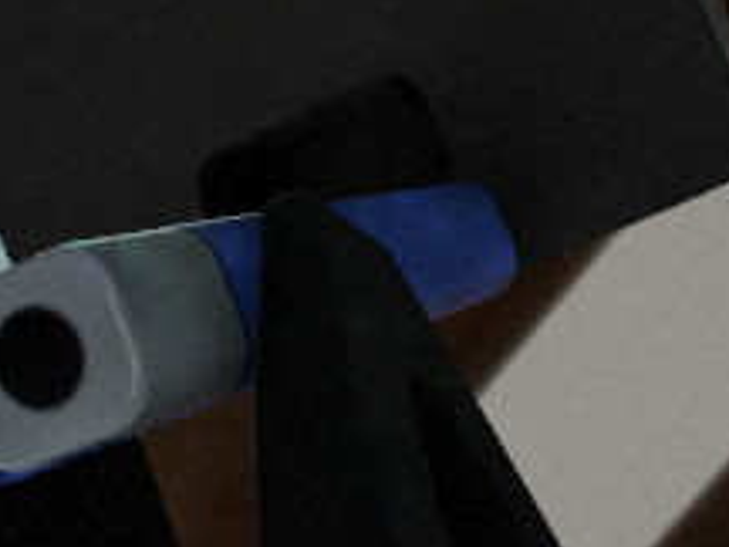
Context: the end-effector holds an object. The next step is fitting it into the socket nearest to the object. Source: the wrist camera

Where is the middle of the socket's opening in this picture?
(322, 176)
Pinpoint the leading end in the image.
(398, 271)
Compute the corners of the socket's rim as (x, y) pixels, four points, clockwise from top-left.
(184, 165), (408, 59), (465, 188), (238, 289)
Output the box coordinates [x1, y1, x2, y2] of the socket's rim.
[184, 59, 465, 289]
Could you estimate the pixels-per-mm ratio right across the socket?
8.8
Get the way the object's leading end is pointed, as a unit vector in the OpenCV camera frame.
[0.33, -0.10, 0.94]
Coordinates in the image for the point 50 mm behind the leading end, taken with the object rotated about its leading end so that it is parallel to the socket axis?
(244, 334)
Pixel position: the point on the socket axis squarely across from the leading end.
(292, 181)
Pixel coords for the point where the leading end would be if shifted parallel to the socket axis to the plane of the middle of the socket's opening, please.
(422, 261)
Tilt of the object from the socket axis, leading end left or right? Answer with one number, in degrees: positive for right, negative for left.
5
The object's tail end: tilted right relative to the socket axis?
No
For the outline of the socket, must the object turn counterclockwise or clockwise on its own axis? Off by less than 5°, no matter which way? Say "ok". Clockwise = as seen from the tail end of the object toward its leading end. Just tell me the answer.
ok
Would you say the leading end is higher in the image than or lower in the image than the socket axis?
Lower
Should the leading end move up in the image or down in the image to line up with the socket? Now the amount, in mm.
Up, 9.0 mm
